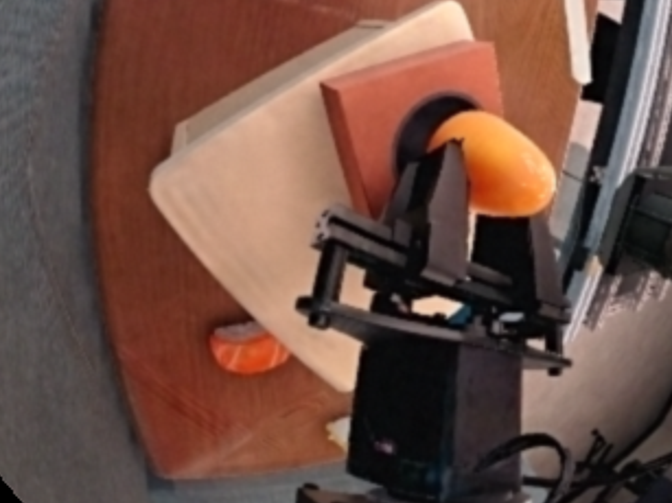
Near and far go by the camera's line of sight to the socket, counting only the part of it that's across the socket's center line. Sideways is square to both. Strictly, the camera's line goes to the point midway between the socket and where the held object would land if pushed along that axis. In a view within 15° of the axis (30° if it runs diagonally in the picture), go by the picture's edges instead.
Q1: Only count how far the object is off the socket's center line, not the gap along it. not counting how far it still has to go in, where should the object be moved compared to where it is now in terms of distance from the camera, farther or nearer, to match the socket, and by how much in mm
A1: nearer, 7.0 mm

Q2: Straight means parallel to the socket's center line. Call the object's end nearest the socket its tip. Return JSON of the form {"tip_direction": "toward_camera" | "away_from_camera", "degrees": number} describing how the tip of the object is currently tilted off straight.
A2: {"tip_direction": "away_from_camera", "degrees": 8.9}

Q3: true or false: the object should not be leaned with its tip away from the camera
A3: true

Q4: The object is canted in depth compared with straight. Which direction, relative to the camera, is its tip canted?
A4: Away from the camera
